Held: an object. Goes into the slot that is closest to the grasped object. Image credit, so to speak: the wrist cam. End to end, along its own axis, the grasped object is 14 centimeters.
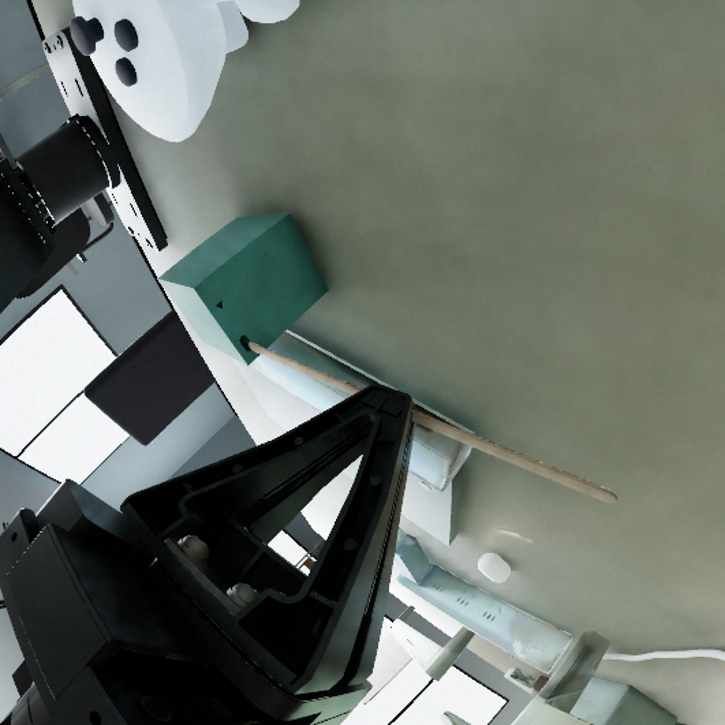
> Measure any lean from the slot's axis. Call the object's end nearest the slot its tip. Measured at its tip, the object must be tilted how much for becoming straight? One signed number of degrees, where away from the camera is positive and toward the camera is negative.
+7°

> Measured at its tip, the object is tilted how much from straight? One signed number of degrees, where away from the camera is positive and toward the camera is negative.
-7°
